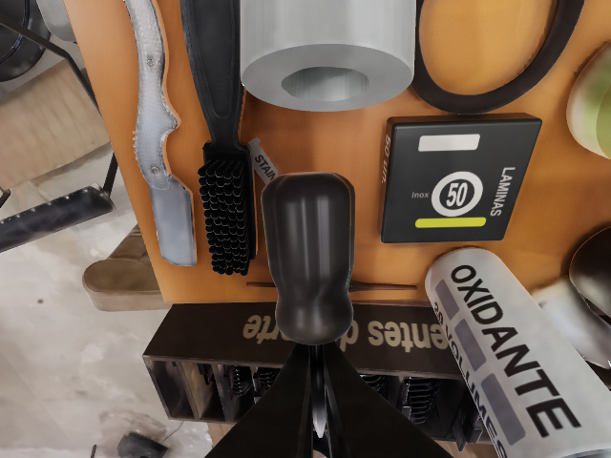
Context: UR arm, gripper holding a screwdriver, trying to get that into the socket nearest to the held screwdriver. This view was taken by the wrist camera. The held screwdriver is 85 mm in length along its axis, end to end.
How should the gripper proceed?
Tilt the screwdriver's back end 3 degrees left and 10 degrees to the near side, pivoting on its leading end. Move the screwdriver 4.9 mm right and 11.2 mm to the far side. Then push it straight in.
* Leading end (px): (307, 172)
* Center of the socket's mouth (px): (325, 86)
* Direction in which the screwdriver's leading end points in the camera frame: [-0.05, -0.97, -0.22]
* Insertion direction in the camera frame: [0.01, -1.00, -0.05]

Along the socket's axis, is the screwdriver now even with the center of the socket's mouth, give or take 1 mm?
No
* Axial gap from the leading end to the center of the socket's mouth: 26.9 mm
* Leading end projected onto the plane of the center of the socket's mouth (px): (308, 69)
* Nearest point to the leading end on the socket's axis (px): (324, 177)
